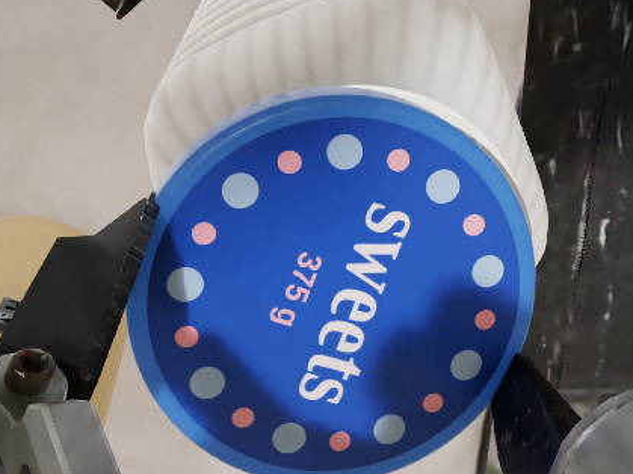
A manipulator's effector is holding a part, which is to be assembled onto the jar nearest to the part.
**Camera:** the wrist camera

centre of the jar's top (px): [359, 268]
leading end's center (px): [333, 281]
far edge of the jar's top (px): [362, 401]
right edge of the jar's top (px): [534, 261]
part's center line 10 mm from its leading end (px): [340, 298]
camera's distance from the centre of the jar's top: 18.7 cm
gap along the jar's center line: 13 mm
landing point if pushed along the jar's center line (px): [333, 250]
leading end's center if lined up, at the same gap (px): [361, 300]
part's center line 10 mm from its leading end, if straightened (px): [333, 308]
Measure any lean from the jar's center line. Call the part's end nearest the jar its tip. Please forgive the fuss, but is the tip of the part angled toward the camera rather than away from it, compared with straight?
No
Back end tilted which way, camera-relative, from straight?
Toward the camera.
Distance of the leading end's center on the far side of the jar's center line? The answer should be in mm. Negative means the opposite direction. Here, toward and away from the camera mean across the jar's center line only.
-5
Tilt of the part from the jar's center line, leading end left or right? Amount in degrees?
left, 8 deg
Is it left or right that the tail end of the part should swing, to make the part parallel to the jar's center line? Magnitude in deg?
left, 8 deg
